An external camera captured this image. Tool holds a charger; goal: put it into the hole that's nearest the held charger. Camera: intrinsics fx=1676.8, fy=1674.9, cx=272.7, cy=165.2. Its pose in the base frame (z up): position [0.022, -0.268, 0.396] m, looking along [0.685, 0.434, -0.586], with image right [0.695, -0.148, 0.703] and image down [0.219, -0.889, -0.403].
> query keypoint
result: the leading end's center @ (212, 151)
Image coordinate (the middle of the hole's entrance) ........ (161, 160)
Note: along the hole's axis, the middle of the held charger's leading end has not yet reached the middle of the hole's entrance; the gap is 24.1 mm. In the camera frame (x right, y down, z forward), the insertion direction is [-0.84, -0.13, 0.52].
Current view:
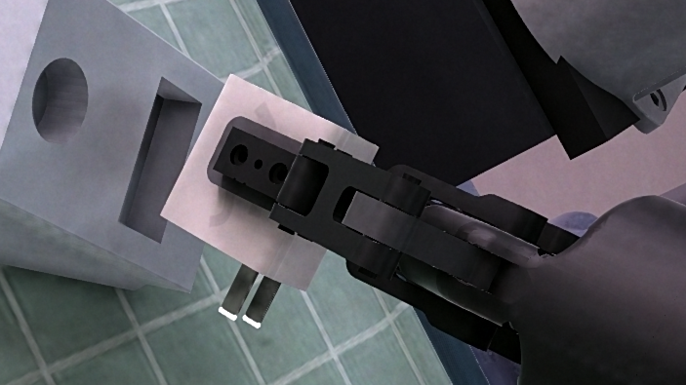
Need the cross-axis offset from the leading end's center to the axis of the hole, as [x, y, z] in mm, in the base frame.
[7.4, -3.0, -3.9]
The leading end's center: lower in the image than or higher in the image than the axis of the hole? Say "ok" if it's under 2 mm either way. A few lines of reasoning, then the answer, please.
Leading end at (212, 151), hole at (161, 160)
Gap along the axis ≈ 24.1 mm
Pushed straight in, it lands at (151, 142)
Its miss has a component of 16.5 px toward the top of the picture
Scale that way ≈ 3.07 px/mm
Offset = 16.5 / 3.07 = 5.4 mm
Answer: higher
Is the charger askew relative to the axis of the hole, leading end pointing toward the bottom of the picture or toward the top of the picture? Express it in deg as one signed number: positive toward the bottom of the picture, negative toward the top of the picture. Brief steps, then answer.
Leading end at (212, 151)
10 mm back along its center line: (234, 163)
If it were straight, that would be at (238, 155)
The difference has a component of 8.2 px toward the bottom of the picture
At about 3.2 px/mm, that's 8.2 / 3.2 = 2.6 mm
Its tail end leans asin(2.6 / 10) = 15° that way, so its leading end points toward the top of the picture
Answer: -15
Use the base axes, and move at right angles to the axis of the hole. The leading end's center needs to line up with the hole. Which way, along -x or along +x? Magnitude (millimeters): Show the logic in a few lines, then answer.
Move toward the bottom of the picture ≈ 5.4 mm, along [0.11, -0.86, -0.50]
Move to the far side ≈ 7.1 mm, along [0.96, 0.22, -0.17]
x: 5.4 × 0.11 + 7.1 × 0.96 = 7.4 mm
Answer: 7.4 mm +x
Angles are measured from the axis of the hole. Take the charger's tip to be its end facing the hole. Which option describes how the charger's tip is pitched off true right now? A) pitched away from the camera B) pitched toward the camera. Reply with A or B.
A
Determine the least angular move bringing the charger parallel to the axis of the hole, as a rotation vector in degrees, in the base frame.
[-15, 3, 6]
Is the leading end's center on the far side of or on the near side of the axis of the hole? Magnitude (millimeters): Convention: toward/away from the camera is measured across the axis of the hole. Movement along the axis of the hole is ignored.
7.1 mm to the near side
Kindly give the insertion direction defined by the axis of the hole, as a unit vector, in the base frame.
[-0.25, 0.47, -0.85]
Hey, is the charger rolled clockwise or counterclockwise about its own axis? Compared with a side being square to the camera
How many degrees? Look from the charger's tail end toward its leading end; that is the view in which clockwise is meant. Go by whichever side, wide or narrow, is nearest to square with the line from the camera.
2 degrees counterclockwise
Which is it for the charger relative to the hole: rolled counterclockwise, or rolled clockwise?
counterclockwise
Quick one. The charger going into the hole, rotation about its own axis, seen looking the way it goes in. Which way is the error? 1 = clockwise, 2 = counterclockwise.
2
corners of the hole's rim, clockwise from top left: (161, 76), (202, 103), (160, 243), (117, 221)
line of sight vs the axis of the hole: 55 degrees
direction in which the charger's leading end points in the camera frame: [-0.70, -0.37, 0.61]
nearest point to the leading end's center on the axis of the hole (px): (222, 170)
